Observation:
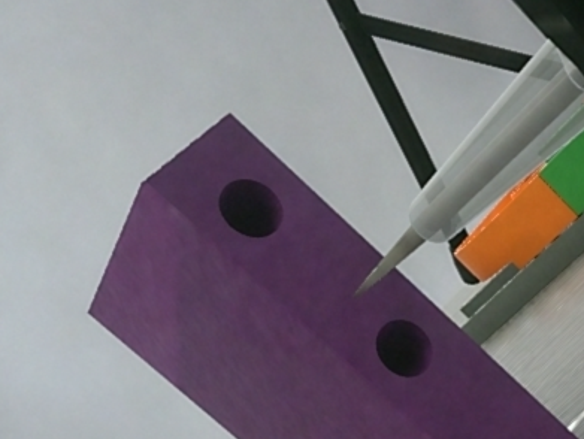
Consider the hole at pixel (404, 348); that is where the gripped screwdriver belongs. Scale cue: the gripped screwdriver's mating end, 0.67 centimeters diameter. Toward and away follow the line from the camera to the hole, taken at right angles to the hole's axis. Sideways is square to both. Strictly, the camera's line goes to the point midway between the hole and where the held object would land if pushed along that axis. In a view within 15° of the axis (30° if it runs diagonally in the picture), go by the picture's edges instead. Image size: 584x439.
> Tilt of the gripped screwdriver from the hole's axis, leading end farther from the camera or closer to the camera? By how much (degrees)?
farther, 1 deg

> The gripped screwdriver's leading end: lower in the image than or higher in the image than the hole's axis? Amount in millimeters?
higher, 9.8 mm

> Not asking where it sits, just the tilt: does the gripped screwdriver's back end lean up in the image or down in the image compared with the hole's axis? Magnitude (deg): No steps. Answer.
down, 1 deg

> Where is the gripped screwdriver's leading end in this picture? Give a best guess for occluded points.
[360, 290]

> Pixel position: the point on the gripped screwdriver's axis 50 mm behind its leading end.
[548, 104]

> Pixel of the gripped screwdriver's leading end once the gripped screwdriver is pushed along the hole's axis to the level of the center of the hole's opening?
[353, 298]

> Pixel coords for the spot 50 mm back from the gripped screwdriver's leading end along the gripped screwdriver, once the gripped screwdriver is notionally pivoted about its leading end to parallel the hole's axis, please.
[548, 91]

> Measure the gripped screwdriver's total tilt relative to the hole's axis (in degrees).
2 deg
